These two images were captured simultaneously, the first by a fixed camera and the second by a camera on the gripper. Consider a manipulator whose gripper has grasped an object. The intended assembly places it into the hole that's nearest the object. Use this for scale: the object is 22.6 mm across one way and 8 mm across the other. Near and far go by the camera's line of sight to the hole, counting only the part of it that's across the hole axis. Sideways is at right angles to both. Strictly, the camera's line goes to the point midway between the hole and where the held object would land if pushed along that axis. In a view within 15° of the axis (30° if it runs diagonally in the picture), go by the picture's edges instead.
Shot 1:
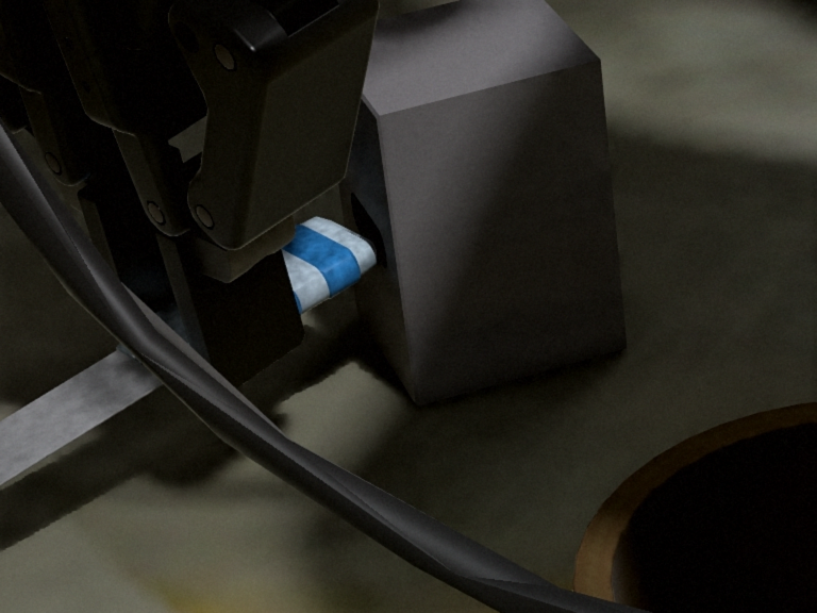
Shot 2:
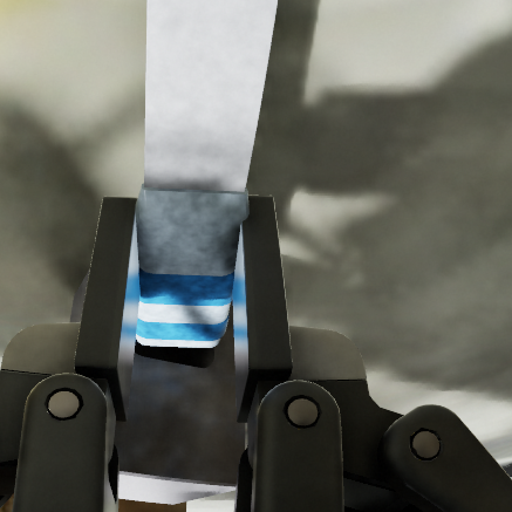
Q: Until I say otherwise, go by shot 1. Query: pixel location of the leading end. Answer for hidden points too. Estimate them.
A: [352, 236]
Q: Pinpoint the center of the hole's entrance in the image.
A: [368, 230]
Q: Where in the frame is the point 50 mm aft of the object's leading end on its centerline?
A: [154, 358]
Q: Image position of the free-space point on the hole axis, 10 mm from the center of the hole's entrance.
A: [321, 242]
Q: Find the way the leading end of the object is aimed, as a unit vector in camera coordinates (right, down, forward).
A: [0.76, -0.49, 0.43]
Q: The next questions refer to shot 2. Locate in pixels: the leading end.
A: [177, 339]
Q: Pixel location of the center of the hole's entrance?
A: [173, 346]
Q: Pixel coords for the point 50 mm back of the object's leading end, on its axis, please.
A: [193, 200]
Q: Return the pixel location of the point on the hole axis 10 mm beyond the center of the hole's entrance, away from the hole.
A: [189, 332]
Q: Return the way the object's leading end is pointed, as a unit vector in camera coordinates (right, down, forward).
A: [-0.01, 0.71, 0.71]
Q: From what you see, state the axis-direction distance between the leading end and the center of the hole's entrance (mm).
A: 3.7 mm
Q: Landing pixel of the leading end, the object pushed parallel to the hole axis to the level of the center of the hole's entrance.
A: [171, 344]
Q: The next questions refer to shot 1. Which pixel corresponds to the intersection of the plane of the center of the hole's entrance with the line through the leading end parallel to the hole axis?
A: [369, 232]
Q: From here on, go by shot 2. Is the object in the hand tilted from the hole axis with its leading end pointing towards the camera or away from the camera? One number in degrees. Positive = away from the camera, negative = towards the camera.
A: 8.5
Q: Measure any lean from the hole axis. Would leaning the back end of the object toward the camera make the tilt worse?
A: Yes
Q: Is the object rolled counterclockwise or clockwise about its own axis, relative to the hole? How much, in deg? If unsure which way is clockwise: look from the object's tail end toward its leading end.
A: counterclockwise, 0.5°
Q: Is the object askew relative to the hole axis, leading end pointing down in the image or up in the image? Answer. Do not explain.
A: down
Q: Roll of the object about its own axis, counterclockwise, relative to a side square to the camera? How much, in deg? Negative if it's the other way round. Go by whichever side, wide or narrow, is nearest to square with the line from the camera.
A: 5.2
